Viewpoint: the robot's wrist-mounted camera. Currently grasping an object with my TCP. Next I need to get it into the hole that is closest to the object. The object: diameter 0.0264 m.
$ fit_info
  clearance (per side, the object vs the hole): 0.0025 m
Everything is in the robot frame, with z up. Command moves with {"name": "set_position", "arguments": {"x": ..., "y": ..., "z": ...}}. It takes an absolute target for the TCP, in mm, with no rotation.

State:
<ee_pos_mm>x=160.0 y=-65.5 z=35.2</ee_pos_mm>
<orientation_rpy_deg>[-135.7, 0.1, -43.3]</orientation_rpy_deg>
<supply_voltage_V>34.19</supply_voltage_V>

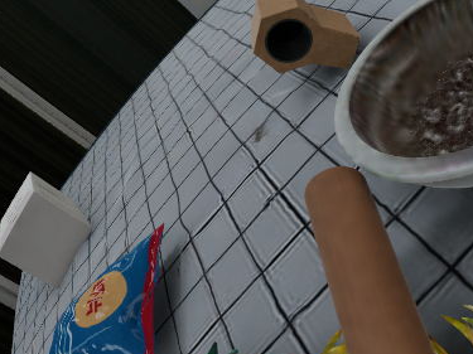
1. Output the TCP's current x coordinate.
160.0

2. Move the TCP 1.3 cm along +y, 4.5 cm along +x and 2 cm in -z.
{"name": "set_position", "arguments": {"x": 205.0, "y": -52.5, "z": 15.2}}
